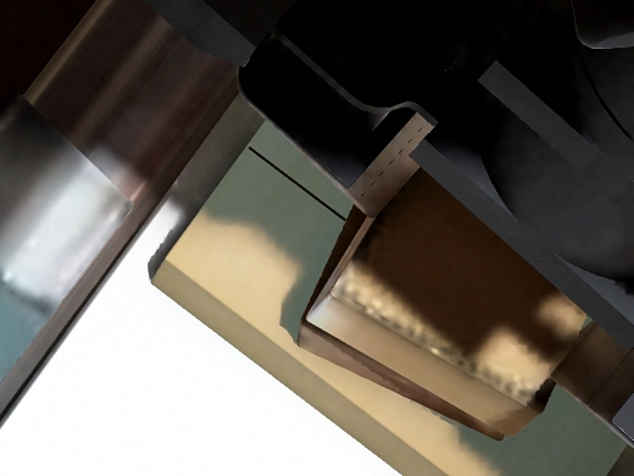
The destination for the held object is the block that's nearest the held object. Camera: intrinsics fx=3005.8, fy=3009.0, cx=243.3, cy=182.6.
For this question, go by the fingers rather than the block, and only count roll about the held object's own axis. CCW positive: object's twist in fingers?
+10°
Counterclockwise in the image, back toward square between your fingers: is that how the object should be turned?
No
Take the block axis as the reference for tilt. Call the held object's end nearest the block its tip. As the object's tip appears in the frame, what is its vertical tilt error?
Tip tilted down
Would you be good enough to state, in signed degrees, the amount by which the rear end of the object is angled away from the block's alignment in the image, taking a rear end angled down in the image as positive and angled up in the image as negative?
-2°
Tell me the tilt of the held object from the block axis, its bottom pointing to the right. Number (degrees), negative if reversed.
-1
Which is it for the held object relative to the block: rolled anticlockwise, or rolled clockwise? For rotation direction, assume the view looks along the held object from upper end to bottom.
Clockwise
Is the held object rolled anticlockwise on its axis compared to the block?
No
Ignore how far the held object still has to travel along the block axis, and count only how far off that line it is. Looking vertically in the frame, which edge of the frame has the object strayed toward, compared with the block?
The bottom edge
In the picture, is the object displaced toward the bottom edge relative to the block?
Yes
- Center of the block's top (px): (451, 266)
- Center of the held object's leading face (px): (460, 282)
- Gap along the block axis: 3.9 mm
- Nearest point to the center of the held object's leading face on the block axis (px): (456, 262)
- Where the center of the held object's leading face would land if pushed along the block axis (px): (456, 286)
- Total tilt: 2°
